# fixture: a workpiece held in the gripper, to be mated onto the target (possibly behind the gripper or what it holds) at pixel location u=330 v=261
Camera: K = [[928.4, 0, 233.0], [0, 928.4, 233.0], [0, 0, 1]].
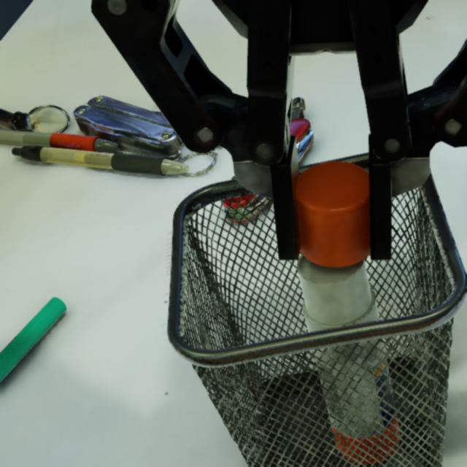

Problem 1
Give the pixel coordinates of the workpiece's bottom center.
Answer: (336, 240)
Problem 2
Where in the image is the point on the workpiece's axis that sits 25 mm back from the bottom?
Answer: (333, 185)
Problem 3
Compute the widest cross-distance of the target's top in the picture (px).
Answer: 67 px
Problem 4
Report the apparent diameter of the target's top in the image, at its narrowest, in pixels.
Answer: 42 px
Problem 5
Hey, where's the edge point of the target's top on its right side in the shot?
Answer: (363, 254)
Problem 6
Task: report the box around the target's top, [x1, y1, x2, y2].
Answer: [297, 239, 364, 284]
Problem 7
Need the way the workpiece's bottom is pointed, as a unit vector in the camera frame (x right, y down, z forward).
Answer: [0.12, 0.74, 0.66]
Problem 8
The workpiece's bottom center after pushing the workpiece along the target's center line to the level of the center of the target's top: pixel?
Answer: (339, 255)
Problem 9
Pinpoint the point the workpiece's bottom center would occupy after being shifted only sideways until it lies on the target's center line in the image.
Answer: (327, 246)
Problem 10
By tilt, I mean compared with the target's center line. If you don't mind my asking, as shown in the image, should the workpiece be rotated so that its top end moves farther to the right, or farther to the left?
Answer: Its top end should move 6° farther to the left.
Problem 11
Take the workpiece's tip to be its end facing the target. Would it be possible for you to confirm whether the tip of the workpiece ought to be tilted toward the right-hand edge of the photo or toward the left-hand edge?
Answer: It ought to be tilted toward the right-hand edge.
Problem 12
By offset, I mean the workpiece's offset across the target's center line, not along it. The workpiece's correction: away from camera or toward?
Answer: Toward the camera.
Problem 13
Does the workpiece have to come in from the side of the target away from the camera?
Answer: Yes
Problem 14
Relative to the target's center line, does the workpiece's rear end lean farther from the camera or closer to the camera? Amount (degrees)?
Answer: closer, 4°
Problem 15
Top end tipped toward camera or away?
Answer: toward
